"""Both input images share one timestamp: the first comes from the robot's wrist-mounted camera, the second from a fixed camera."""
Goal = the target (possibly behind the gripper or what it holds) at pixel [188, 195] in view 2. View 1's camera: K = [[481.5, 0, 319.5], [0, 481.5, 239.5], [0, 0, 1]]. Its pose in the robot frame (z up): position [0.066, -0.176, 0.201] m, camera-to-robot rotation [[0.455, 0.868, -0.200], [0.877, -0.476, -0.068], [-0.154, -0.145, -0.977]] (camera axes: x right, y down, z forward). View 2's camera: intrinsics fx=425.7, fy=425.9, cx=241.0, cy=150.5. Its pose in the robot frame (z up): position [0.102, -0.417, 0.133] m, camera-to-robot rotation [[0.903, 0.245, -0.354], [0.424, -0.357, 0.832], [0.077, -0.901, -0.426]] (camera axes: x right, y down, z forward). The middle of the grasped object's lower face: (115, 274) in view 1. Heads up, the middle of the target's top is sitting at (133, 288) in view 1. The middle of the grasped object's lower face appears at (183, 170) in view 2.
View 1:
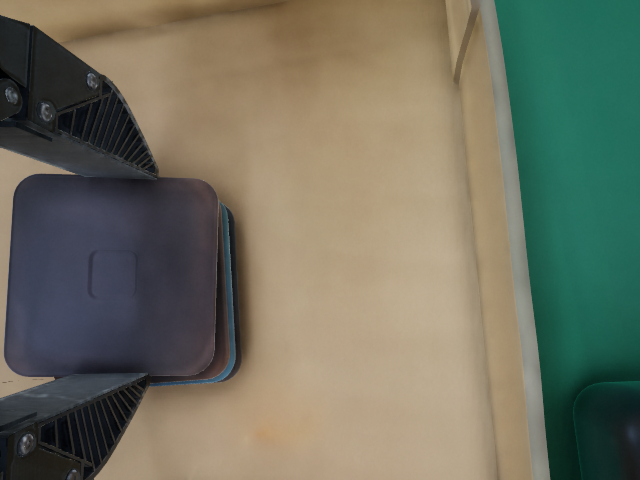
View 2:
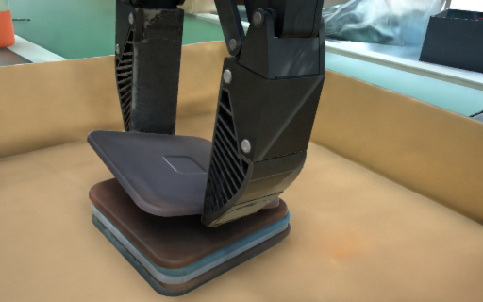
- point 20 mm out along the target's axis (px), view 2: (189, 158)
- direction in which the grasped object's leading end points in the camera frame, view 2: [-0.31, 0.90, 0.31]
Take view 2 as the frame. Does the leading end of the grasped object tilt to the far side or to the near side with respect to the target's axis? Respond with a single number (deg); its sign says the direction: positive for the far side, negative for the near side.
-4
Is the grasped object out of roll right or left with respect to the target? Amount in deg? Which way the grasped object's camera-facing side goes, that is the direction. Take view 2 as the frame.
left, 6°
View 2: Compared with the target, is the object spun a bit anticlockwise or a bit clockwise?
clockwise
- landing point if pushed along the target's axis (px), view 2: (182, 191)
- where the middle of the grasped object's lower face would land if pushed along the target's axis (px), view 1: (132, 276)
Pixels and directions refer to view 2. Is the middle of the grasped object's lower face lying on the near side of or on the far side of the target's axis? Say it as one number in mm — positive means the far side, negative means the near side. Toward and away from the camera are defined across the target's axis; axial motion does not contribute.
3.7
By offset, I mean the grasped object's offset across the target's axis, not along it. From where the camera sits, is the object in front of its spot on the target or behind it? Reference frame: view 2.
behind
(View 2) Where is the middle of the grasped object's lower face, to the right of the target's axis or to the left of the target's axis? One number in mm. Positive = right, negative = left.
-2.9
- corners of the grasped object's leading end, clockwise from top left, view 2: (80, 133), (204, 140), (286, 206), (147, 218)
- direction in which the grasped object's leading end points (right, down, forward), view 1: [-0.10, 0.08, 0.99]
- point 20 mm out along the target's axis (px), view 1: (103, 285)
